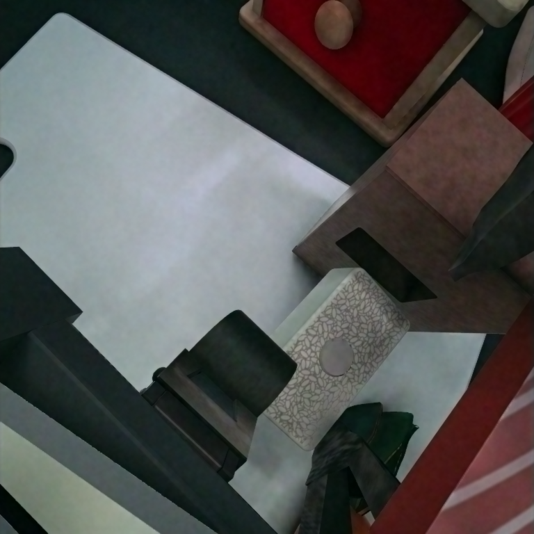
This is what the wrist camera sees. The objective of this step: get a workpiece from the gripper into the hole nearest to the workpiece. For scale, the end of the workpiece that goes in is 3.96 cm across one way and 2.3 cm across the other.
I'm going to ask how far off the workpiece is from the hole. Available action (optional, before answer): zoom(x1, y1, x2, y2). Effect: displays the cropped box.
zoom(214, 214, 534, 534)
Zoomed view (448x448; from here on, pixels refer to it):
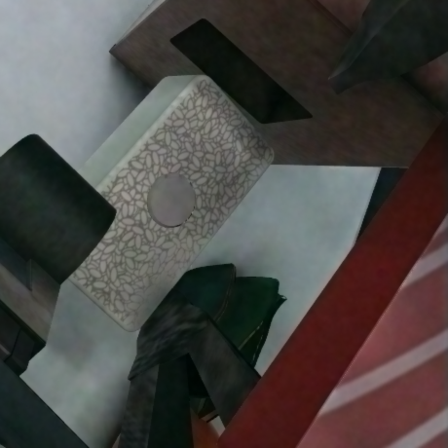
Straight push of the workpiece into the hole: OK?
No. Turn the workpiece 11° anticlockwise, as seen from its back end. Shift the workpiece 3.4 mm to the left and 9.7 mm toward the viewer. Then guide it straight in.
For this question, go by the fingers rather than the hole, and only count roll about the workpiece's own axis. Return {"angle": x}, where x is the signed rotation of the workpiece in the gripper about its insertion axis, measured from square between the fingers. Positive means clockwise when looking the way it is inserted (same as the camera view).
{"angle": 11}
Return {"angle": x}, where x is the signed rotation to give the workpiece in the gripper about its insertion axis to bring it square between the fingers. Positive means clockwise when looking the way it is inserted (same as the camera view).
{"angle": -11}
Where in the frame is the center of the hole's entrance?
(235, 75)
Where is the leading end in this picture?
(221, 111)
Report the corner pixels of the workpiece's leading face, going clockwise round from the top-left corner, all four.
(169, 73), (207, 71), (278, 152), (233, 144)
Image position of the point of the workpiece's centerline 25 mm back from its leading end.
(176, 166)
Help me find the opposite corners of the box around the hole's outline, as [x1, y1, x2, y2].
[168, 16, 315, 124]
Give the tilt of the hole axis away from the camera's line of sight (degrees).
63
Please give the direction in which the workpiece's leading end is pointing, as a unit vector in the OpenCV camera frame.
[0.67, -0.71, 0.23]
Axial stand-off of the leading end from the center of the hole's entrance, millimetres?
8.9 mm
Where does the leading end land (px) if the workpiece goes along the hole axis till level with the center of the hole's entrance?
(236, 91)
